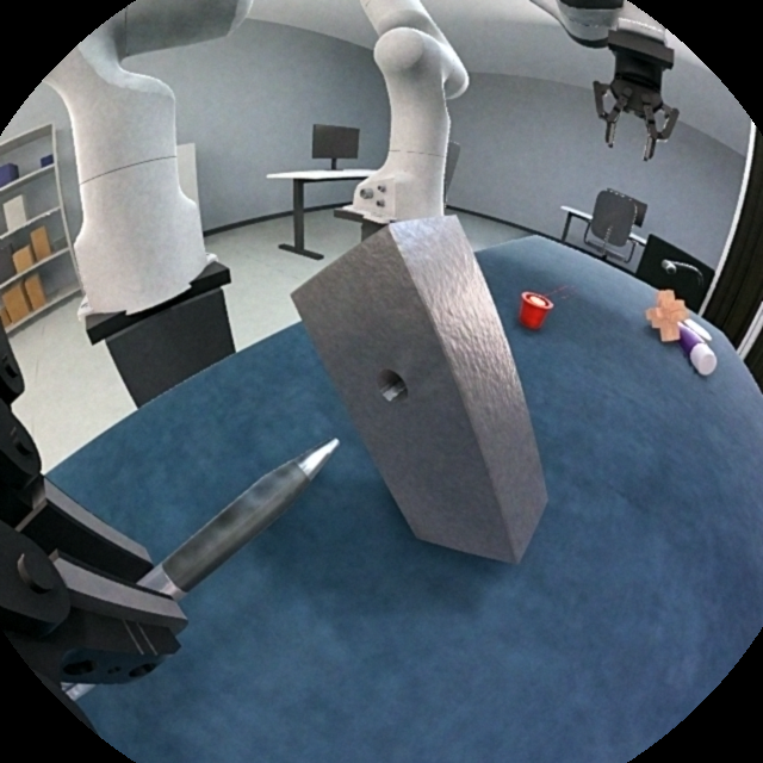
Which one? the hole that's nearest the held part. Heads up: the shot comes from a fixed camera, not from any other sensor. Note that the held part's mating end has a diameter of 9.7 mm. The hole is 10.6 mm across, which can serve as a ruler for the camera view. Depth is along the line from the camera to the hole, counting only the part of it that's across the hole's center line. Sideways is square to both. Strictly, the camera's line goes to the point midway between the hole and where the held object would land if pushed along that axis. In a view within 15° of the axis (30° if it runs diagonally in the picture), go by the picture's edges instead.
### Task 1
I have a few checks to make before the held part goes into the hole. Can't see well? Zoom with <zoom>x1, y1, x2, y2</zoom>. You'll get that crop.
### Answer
<zoom>220, 300, 470, 550</zoom>
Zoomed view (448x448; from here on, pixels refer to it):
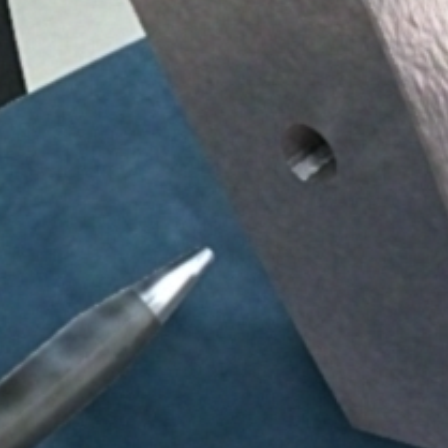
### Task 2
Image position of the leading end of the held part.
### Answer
[207, 252]
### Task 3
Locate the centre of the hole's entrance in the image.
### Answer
[307, 155]
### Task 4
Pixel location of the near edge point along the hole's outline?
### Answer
[326, 140]
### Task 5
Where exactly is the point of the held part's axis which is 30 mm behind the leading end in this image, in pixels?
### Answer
[47, 389]
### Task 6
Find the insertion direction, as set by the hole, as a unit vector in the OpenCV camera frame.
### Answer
[0.63, -0.47, 0.62]
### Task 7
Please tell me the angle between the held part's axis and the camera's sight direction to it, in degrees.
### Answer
71°
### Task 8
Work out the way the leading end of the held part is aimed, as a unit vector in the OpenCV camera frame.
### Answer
[0.65, -0.54, 0.54]
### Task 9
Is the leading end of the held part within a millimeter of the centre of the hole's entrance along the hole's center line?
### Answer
no
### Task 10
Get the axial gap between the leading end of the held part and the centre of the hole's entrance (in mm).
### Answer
18.8 mm
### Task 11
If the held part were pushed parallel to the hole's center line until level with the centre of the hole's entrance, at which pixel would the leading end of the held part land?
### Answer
[289, 186]
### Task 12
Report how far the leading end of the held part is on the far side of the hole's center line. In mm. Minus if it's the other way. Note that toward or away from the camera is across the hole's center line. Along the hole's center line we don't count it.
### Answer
+8.7
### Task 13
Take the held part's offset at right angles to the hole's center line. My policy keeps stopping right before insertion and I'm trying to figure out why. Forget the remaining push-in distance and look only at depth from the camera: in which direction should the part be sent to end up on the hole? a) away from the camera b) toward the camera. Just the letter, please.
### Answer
b
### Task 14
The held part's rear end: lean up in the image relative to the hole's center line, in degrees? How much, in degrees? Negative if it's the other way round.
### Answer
-2
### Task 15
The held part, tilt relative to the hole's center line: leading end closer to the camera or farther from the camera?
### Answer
closer
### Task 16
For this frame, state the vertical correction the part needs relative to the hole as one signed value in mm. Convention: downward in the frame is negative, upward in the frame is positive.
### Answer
+2.0 mm
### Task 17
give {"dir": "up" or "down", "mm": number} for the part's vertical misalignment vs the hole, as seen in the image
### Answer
{"dir": "down", "mm": 2.0}
